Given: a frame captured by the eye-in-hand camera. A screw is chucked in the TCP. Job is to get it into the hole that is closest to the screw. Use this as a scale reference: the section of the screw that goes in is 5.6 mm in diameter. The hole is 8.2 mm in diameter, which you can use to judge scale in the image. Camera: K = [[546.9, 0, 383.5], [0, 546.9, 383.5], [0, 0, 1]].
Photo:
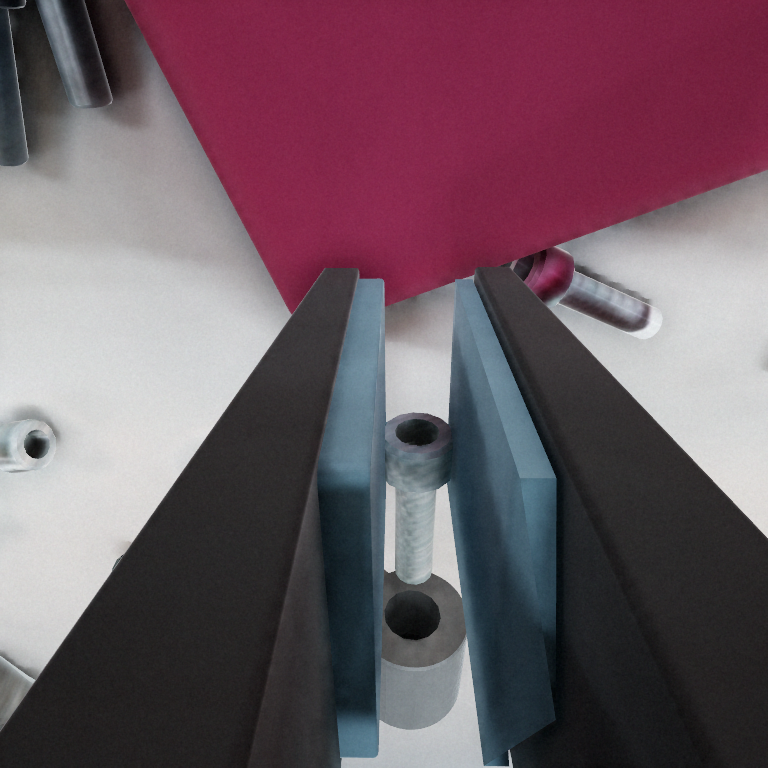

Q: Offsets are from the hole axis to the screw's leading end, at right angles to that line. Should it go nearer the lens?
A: Yes
